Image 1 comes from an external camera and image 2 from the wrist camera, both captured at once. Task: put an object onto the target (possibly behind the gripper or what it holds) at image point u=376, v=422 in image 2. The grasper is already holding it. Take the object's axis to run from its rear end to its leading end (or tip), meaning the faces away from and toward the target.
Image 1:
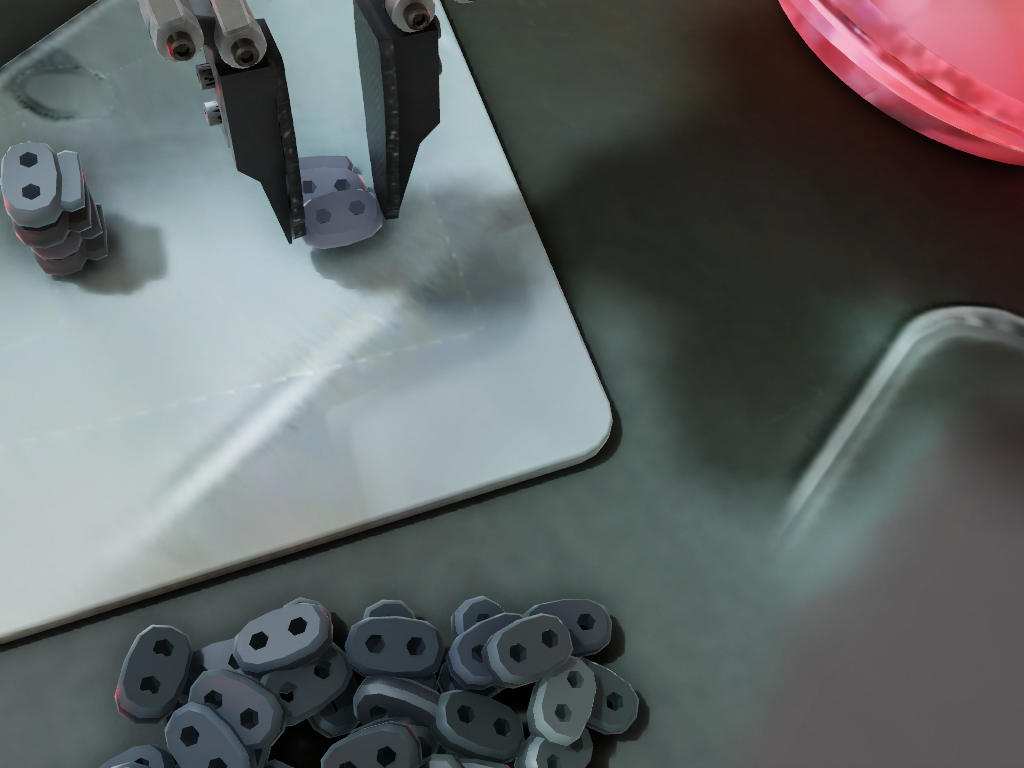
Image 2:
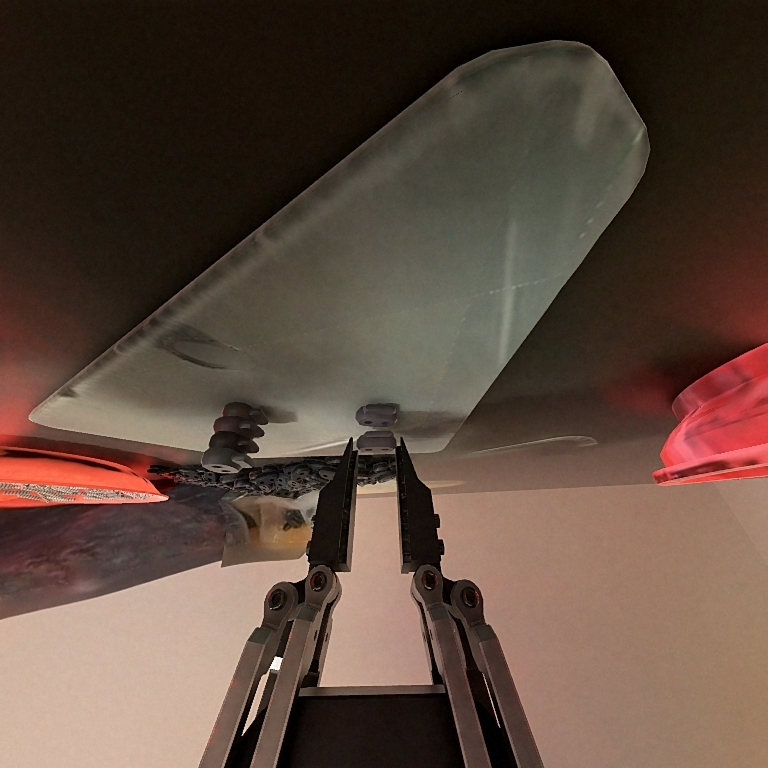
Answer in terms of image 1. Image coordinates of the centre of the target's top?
(325, 186)
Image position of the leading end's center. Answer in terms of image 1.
(339, 225)
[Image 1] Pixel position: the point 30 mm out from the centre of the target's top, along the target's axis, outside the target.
(326, 117)
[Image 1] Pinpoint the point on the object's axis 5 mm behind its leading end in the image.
(339, 216)
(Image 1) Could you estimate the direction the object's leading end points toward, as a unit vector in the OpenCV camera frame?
[-0.15, 0.37, 0.92]
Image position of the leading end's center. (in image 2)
(376, 436)
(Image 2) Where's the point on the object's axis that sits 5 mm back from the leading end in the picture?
(376, 445)
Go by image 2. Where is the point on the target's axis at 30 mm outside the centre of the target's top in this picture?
(377, 484)
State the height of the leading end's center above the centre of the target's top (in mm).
2.8 mm
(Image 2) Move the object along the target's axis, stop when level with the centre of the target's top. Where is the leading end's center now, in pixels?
(376, 432)
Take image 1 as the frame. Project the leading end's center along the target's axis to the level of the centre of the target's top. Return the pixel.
(339, 231)
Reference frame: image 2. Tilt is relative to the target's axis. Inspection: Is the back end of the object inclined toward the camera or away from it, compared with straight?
The back end is inclined 2.3° away from the camera.
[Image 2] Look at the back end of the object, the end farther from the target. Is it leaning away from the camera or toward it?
Away
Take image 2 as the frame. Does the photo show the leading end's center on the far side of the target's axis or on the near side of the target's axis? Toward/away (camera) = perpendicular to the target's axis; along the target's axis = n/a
Far side
